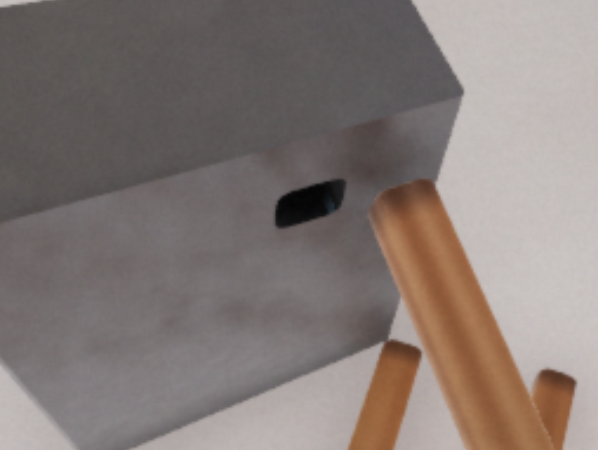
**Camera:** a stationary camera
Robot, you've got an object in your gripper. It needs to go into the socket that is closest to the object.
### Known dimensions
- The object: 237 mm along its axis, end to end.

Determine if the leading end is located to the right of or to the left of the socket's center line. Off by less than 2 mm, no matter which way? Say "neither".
Right
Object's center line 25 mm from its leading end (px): [485, 393]
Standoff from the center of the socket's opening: 3.4 mm

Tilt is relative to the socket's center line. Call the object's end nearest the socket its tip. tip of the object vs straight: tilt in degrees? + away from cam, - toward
-8°
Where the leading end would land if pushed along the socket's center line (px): [386, 170]
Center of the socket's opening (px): [310, 203]
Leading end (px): [398, 193]

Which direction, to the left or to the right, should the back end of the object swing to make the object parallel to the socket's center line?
Right
